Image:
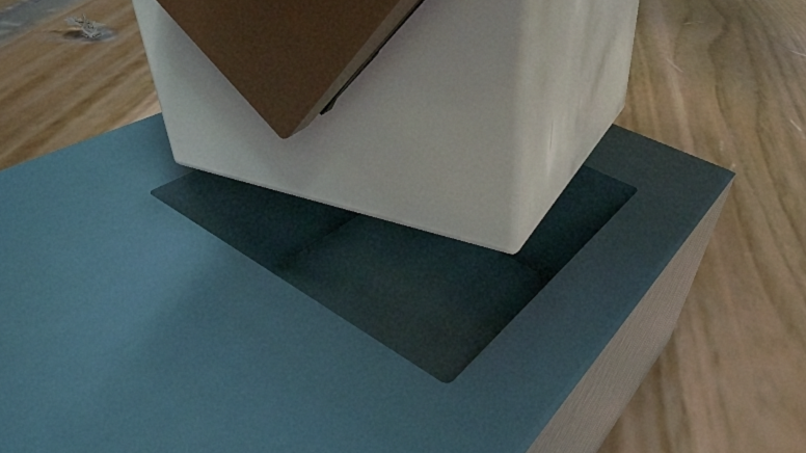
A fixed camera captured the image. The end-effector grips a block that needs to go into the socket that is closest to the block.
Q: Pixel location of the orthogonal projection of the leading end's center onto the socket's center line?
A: (413, 148)

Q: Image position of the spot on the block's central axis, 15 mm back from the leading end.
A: (420, 42)

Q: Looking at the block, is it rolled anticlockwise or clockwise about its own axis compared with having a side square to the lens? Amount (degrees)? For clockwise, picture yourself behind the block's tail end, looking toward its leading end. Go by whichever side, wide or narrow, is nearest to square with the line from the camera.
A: Clockwise, 30 degrees

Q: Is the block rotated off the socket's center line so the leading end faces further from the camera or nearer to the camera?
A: Nearer

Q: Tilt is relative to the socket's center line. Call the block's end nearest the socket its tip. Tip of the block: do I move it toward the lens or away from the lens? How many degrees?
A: Away from the lens, 6°

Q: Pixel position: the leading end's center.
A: (423, 133)

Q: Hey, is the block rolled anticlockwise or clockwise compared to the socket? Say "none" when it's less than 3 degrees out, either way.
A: Anticlockwise

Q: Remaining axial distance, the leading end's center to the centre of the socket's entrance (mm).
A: 8.0 mm

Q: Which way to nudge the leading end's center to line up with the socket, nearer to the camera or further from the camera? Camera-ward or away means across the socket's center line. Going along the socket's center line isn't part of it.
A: Nearer

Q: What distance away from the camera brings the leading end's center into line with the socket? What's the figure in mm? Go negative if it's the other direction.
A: -4.8

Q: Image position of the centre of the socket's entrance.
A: (412, 190)

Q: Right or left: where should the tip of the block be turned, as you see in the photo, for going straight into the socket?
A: left

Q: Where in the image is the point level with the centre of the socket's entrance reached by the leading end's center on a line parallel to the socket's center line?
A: (421, 174)

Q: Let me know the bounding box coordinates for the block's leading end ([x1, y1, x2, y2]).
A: [172, 62, 625, 258]

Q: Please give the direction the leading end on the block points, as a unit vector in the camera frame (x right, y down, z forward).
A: [-0.03, 0.84, 0.54]
